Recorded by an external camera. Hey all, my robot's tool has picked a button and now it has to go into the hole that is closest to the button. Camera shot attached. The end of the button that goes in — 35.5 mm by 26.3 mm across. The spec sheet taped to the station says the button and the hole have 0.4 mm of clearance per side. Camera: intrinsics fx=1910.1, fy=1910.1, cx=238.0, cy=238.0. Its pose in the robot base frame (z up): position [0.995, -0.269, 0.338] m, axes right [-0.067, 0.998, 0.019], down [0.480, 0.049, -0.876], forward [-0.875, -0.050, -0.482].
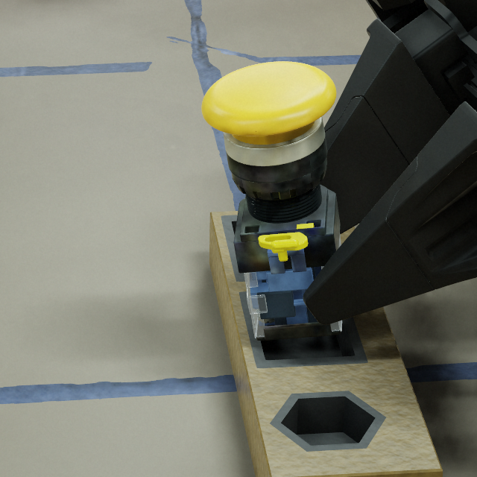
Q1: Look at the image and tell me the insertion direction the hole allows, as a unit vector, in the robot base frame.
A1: [0.00, 0.00, -1.00]
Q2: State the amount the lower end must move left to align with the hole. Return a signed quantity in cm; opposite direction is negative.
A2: -0.03
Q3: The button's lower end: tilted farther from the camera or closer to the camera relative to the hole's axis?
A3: Farther
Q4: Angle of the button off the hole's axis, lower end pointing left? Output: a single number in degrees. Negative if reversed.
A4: -9
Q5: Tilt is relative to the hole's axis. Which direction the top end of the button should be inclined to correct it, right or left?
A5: It should be inclined to the right.
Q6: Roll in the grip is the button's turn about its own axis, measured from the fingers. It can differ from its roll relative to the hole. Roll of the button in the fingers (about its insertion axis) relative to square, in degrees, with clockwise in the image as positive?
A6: 19°
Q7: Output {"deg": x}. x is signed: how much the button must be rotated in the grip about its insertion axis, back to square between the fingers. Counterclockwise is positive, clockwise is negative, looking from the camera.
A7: {"deg": 19}
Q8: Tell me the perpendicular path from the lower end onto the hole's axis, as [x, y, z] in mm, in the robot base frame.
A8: [0.6, 0.4, 0.0]
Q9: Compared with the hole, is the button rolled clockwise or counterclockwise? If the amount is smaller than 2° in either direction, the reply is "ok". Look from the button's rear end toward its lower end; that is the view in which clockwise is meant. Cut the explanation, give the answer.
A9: Clockwise
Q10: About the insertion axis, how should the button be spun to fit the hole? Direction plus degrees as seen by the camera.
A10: CCW 11°
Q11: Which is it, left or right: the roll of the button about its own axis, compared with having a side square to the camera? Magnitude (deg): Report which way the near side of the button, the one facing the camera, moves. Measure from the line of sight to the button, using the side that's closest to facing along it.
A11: Left, 8°
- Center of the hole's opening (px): (301, 326)
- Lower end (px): (301, 308)
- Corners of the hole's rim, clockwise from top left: (250, 298), (335, 294), (355, 355), (265, 360)
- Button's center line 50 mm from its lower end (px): (278, 166)
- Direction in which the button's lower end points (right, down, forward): [0.15, 0.84, 0.51]
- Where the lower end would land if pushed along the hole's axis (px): (300, 325)
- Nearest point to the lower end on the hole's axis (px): (302, 309)
